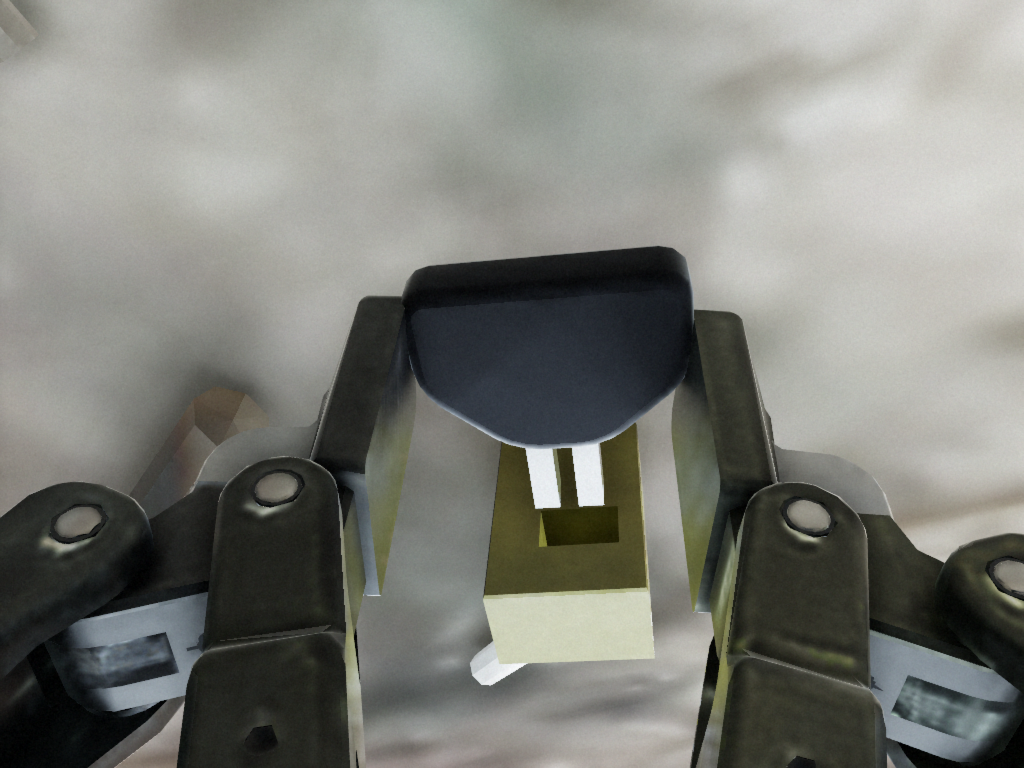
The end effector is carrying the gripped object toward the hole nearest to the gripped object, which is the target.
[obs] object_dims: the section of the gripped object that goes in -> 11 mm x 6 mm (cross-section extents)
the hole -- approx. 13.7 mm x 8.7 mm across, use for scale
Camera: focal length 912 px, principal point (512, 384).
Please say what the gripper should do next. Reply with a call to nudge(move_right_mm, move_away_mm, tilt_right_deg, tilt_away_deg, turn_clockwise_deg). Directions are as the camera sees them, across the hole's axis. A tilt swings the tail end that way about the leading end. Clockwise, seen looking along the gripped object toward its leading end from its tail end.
nudge(0.7, 4.8, -1, 0, 0)
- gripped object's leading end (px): (569, 493)
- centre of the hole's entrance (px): (578, 526)
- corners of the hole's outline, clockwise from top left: (540, 510), (617, 506), (619, 542), (538, 546)
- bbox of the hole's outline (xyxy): [538, 506, 619, 546]
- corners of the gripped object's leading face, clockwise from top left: (536, 482), (603, 479), (604, 505), (535, 508)
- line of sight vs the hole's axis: 45.0°
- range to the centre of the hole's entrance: 16.1 cm
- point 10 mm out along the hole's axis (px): (572, 483)
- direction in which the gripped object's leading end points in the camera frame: [0.13, 0.80, 0.59]
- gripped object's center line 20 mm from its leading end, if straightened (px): (554, 396)
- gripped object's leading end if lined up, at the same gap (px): (570, 473)
